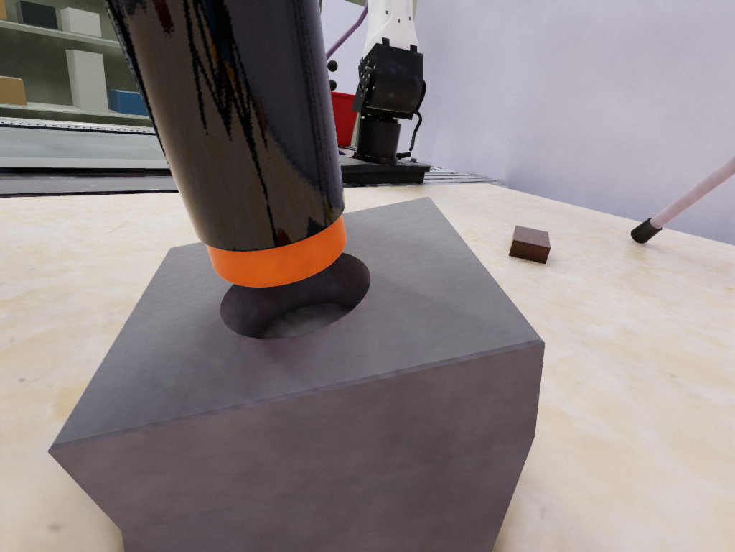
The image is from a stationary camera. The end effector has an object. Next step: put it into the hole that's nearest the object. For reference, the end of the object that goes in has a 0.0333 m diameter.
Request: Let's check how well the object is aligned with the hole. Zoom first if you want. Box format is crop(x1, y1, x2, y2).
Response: crop(30, 0, 480, 450)
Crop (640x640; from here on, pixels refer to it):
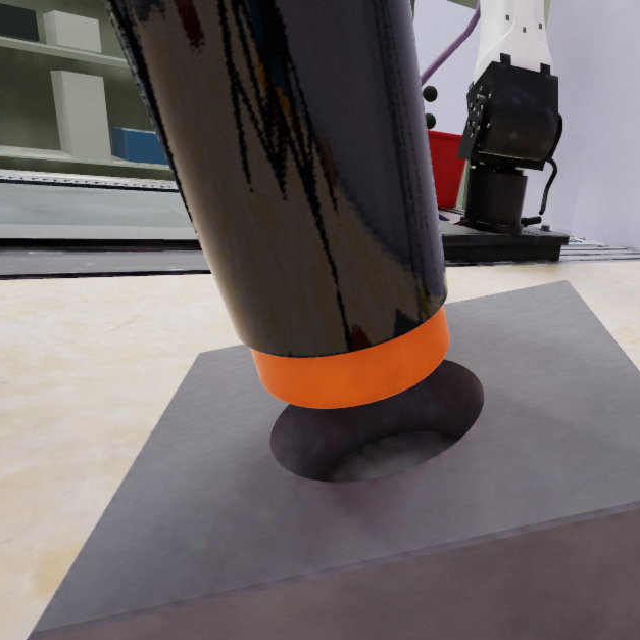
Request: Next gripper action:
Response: Tilt the object's back end 2 deg left and 3 deg to the far side, pivoting on its leading end. Shift the object 1.6 mm to the near side. Then push it straight in.
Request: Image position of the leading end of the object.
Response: (357, 356)
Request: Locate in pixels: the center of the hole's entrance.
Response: (378, 409)
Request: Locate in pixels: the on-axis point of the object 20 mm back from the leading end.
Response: (327, 240)
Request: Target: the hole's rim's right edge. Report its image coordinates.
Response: (479, 380)
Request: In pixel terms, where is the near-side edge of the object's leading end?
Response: (372, 406)
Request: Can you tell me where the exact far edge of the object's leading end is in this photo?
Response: (346, 318)
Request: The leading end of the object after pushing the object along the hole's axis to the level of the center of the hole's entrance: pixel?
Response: (372, 406)
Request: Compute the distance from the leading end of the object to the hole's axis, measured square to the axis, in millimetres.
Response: 1.8
